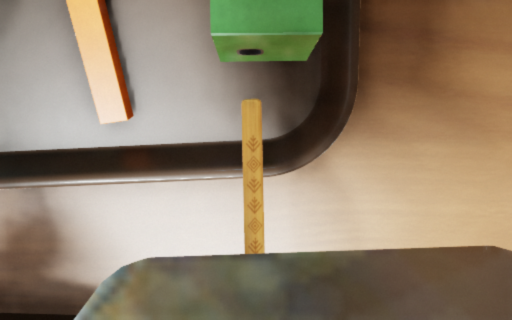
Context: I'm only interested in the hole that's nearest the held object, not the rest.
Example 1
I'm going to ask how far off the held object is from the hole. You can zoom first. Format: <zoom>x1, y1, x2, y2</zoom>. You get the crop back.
<zoom>160, 20, 320, 180</zoom>
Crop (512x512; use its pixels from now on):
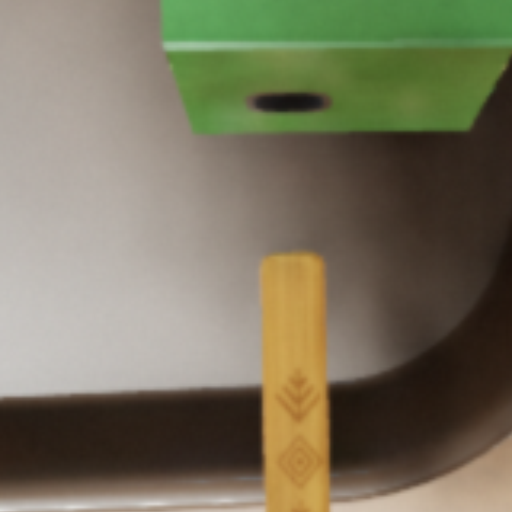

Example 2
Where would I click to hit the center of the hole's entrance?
[288, 102]

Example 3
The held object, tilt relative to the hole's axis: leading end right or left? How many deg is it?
0°

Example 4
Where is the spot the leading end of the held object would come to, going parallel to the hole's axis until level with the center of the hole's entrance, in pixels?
[290, 95]

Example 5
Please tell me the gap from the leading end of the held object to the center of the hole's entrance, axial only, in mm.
17 mm

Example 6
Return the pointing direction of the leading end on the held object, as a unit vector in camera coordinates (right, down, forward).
[-0.02, -1.00, 0.00]

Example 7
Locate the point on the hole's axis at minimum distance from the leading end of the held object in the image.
[290, 258]

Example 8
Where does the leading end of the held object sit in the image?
[292, 254]

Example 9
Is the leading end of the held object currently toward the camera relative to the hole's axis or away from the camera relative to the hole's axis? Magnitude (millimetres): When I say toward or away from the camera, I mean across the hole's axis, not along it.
toward, 3 mm

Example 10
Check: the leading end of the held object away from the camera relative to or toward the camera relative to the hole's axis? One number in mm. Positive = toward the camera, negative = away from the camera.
+3
